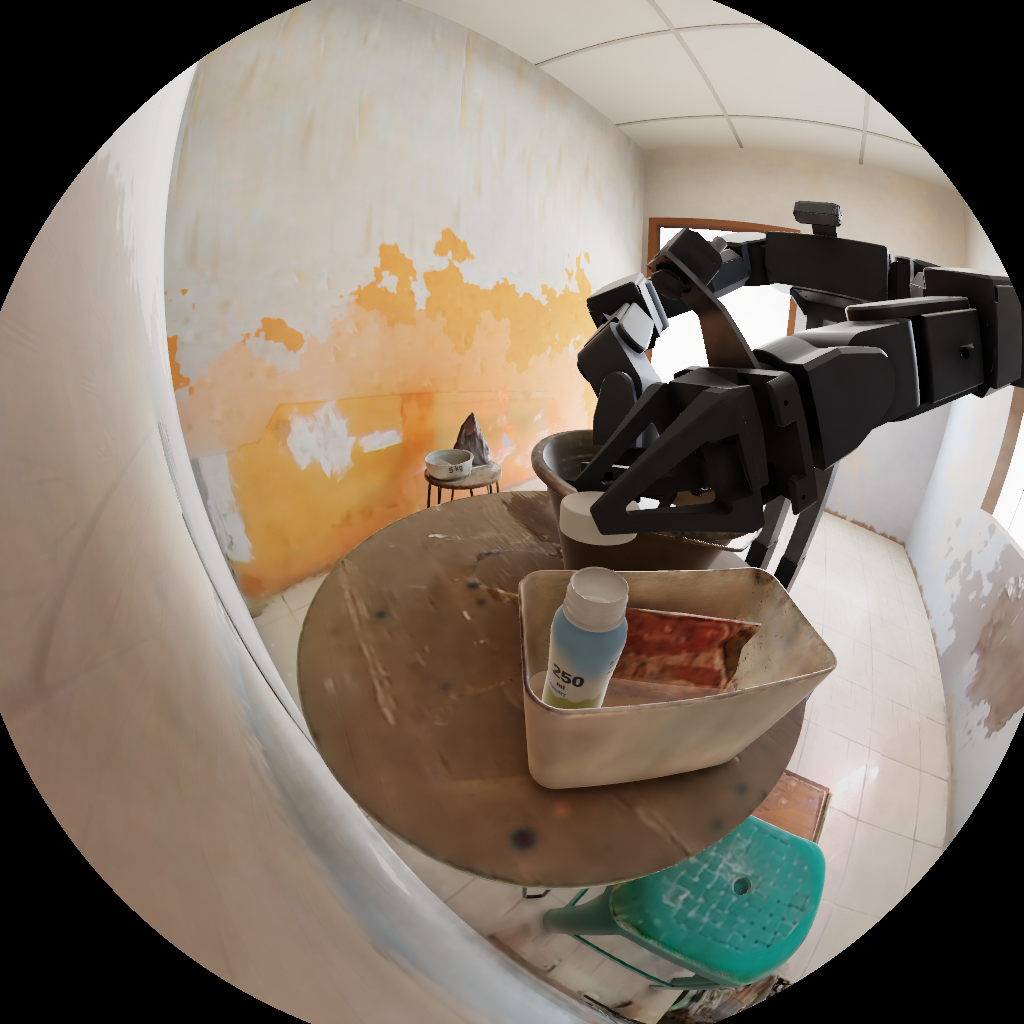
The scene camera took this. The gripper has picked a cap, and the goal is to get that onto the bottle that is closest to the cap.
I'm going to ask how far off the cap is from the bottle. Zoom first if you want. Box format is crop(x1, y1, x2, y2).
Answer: crop(550, 490, 690, 630)
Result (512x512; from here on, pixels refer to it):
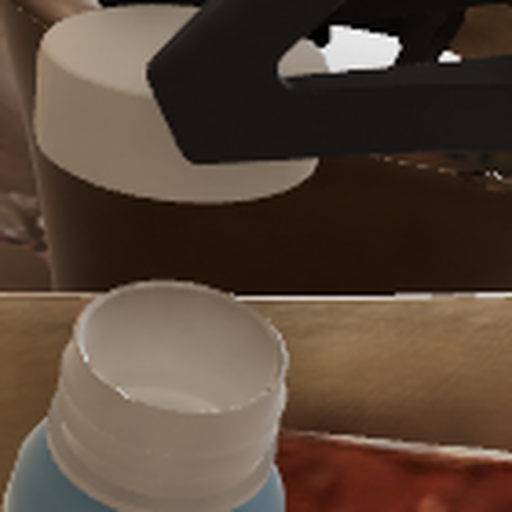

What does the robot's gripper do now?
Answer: Tilt the cap's tail end 4° right and 7° closer to the camera, pivoting on its leading end. Shift the cap 6 mm right and 2 mm farther from the camera. Then guide it straight on.

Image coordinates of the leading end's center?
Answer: (177, 140)

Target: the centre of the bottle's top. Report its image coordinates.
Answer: (181, 343)

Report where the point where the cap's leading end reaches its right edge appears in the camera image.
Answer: (319, 156)

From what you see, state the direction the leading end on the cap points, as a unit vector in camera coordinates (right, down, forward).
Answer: [-0.01, 0.93, 0.36]

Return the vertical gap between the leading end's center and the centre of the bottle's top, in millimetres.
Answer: 37

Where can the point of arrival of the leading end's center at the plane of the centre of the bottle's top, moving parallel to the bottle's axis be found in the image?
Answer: (141, 344)

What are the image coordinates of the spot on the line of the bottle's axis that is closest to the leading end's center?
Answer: (221, 140)

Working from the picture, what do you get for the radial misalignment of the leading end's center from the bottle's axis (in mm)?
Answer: 7

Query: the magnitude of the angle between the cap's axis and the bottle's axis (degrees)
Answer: 7
